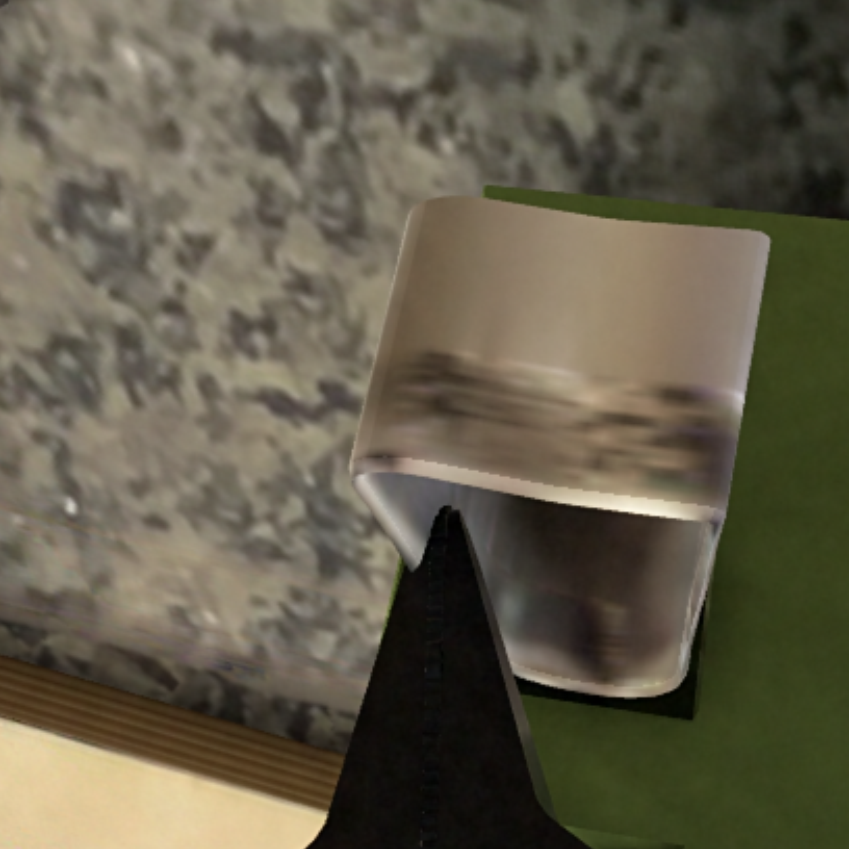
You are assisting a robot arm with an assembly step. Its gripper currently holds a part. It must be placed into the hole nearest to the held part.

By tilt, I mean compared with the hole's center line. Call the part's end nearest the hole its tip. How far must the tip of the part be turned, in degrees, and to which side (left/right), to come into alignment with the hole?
4.4 degrees, left
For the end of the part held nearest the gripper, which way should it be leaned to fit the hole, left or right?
right
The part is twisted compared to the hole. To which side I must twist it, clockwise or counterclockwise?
Counterclockwise
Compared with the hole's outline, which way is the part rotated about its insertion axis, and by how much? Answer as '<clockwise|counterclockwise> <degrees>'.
clockwise 3.0
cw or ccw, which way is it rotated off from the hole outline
cw
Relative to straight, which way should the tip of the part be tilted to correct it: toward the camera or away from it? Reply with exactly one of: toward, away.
toward
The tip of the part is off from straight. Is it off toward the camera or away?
away
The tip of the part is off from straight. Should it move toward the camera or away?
toward
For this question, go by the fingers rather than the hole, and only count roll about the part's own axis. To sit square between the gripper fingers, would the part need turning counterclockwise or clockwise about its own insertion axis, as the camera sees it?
Counterclockwise
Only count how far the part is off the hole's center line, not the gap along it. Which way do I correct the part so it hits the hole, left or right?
left
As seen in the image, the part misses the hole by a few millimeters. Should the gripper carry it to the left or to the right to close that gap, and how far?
To the left, 1.0 mm
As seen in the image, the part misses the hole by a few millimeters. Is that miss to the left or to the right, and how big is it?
To the right, 1.0 mm
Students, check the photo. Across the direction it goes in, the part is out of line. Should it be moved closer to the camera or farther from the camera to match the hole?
Farther
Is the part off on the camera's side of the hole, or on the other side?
the camera's side
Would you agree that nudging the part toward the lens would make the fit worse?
Yes
